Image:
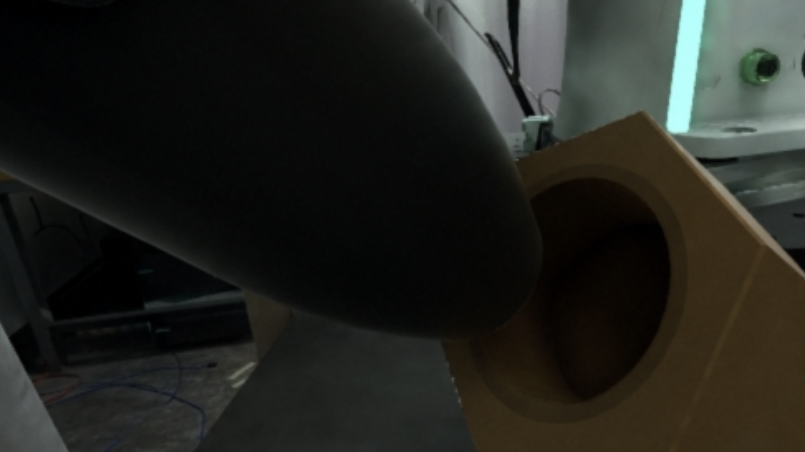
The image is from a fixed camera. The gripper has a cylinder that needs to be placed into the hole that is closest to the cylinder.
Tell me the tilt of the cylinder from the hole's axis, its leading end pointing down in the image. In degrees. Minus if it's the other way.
+12
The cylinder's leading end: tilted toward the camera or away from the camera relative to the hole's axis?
away
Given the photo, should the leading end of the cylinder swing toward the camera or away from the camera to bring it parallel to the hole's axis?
toward
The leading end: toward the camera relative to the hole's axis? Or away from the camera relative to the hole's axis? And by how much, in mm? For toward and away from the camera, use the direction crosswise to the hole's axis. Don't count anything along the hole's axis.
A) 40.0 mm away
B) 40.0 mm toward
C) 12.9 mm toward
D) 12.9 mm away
D
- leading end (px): (479, 273)
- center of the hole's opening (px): (561, 285)
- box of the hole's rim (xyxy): [476, 178, 669, 404]
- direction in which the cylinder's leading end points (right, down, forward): [0.51, 0.49, 0.71]
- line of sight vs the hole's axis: 39°
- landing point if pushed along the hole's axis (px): (499, 281)
